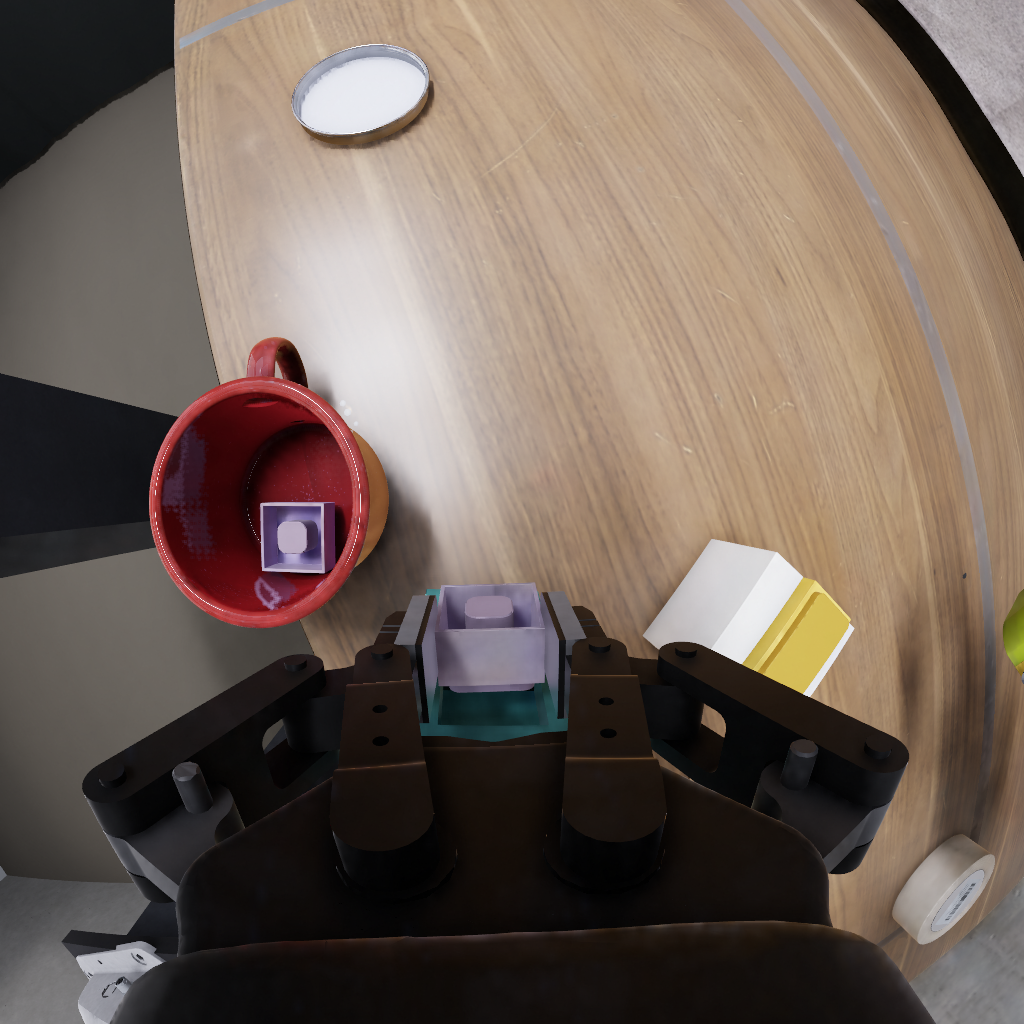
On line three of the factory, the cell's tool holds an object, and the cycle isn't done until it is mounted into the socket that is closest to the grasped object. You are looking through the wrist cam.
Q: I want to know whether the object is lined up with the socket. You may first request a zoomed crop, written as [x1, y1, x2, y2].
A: [380, 570, 620, 810]
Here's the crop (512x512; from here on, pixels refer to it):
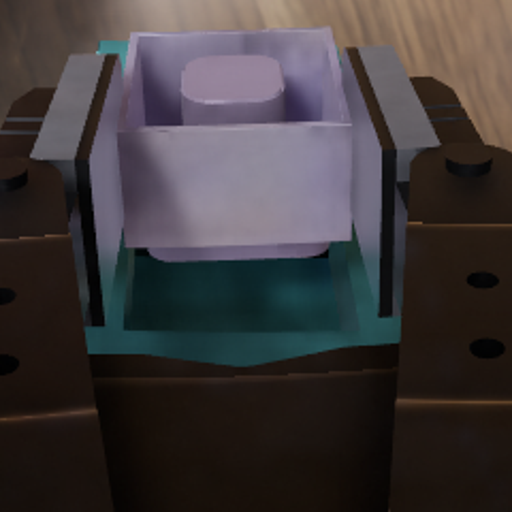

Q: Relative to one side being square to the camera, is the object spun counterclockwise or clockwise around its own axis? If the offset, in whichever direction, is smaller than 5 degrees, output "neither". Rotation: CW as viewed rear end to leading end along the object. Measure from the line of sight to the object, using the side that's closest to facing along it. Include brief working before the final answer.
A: Across its leading end, its midline runs from (151,212) to (323,207)
Square to the camera, that would run from (151,212) to (323,206)
So it's rolled about 0°
=> neither

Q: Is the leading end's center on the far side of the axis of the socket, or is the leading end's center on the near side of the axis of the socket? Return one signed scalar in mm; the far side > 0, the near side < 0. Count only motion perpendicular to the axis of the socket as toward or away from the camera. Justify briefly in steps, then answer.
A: Leading end at (237,210), socket at (237,258)
Gap along the axis ≈ 11.9 mm
Pushed straight in, it lands at (235,269)
Its miss has a component of 10.3 px to the near side
Scale that way ≈ 3.85 px/mm
Offset = 10.3 / 3.85 = 2.7 mm
=> -2.7

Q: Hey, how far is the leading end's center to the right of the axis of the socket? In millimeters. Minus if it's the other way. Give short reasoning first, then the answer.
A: Leading end at (237,210), socket at (237,258)
Gap along the axis ≈ 11.9 mm
Pushed straight in, it lands at (235,269)
Its miss has a component of 2.3 px left
Scale that way ≈ 6.2 px/mm
Offset = 2.3 / 6.2 = 0.4 mm
=> -0.4

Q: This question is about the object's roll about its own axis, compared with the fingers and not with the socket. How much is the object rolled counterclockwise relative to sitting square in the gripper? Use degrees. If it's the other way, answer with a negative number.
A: 0

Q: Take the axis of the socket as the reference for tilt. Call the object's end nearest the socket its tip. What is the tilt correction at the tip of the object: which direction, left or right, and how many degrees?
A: Left, 4°

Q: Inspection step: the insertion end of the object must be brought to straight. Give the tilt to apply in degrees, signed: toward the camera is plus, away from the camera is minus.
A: -2°
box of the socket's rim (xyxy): [122, 194, 360, 330]
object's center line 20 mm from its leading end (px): (233,98)
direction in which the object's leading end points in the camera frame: [0.01, 0.96, 0.29]
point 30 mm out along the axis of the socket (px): (244,103)
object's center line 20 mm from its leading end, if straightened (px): (242,100)
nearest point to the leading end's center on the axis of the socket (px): (240,200)
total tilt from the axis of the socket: 4 degrees
